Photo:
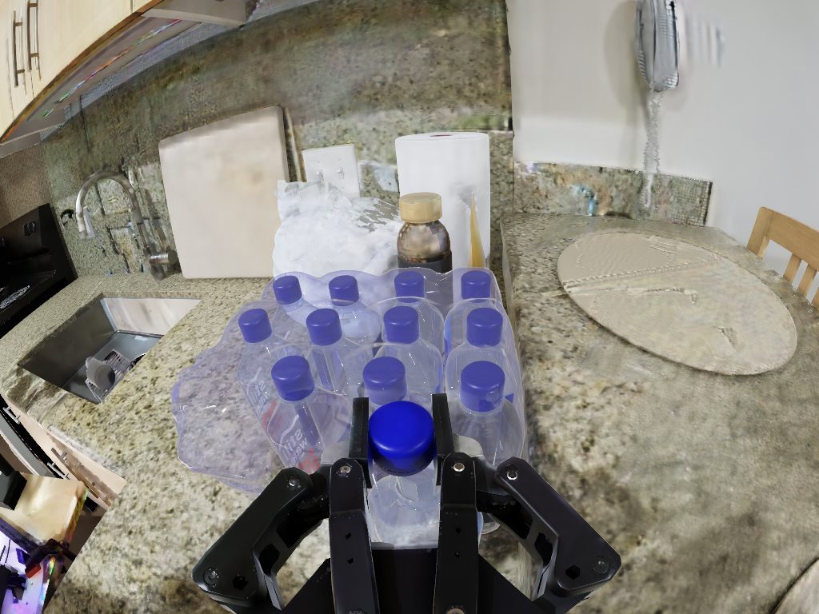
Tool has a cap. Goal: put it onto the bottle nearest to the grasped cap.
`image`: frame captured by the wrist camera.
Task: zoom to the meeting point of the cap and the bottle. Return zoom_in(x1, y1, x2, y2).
zoom_in(340, 380, 470, 510)
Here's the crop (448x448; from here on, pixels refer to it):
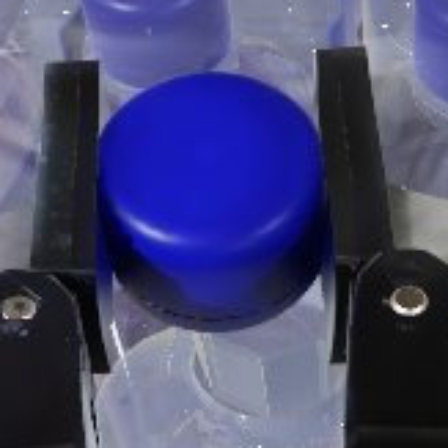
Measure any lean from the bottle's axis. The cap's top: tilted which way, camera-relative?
Toward the camera.
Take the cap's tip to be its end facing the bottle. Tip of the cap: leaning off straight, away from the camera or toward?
Away
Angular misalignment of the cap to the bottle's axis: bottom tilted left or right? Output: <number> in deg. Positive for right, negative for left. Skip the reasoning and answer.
-0.5
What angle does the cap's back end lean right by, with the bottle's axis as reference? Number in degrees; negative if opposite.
0.5
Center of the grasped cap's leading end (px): (217, 237)
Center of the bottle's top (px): (267, 292)
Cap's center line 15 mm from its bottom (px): (208, 177)
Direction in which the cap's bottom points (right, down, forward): [0.06, 0.80, 0.60]
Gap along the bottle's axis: 15.5 mm
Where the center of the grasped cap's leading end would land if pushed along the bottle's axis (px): (227, 299)
